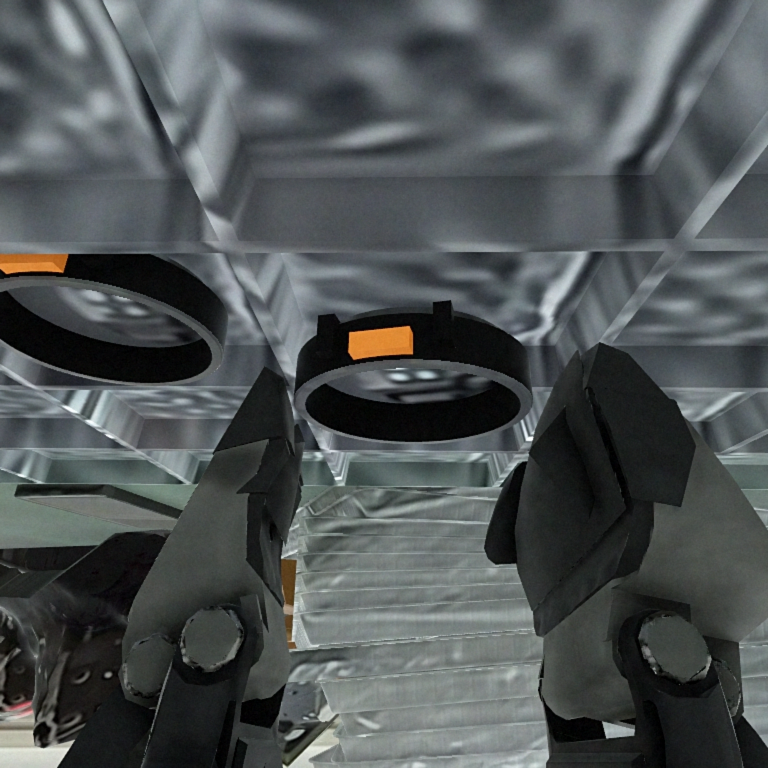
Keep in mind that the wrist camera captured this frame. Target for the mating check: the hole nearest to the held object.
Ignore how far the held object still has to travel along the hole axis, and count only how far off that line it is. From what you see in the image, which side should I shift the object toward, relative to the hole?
The right

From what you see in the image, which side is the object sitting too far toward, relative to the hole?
The left

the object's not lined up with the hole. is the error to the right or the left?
to the left

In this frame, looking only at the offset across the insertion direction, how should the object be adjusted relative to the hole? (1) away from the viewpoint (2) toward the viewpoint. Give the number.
2

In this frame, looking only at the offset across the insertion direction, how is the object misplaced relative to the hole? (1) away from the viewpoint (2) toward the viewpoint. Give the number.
1
